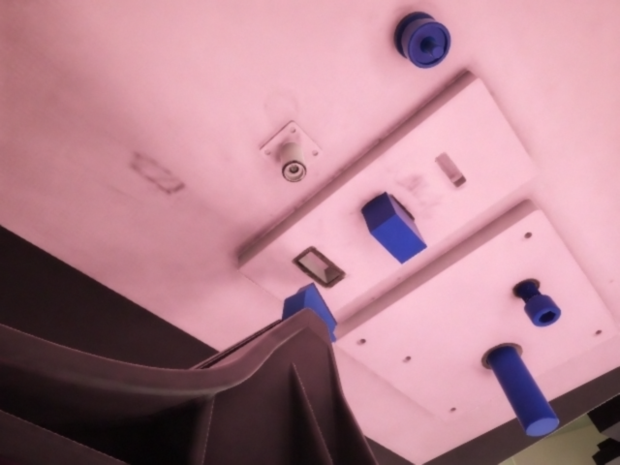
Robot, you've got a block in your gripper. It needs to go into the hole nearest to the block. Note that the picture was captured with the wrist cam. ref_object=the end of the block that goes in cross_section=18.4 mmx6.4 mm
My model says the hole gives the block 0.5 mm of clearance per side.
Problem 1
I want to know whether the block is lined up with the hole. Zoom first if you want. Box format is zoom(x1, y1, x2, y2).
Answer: zoom(260, 230, 400, 370)
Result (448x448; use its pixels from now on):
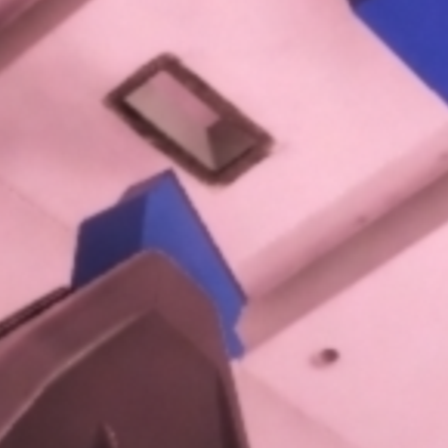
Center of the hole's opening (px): [190, 124]
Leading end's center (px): [187, 243]
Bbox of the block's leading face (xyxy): [126, 167, 248, 317]
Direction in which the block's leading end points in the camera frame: [0.27, -0.28, 0.92]
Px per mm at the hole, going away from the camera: 5.7
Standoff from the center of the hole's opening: 23.2 mm
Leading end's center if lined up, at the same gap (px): [213, 249]
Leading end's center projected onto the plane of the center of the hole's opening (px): [166, 118]

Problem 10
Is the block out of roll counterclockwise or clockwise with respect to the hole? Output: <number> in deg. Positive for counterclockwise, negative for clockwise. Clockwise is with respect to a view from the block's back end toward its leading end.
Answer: -9

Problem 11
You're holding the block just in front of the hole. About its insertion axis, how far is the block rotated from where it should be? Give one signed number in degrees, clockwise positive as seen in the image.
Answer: +9°

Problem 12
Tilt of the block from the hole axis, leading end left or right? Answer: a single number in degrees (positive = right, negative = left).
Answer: 18

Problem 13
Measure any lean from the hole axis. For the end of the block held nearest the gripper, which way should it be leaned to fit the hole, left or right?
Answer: right

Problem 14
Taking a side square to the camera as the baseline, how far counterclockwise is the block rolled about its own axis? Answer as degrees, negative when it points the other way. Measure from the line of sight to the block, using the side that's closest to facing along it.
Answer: -33

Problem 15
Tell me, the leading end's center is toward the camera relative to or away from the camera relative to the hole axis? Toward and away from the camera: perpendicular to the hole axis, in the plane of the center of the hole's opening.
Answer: Toward

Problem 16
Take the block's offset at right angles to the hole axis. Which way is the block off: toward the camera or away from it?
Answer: Toward the camera, 1.8 mm.

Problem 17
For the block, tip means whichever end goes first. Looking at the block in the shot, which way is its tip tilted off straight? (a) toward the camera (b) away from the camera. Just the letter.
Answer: b
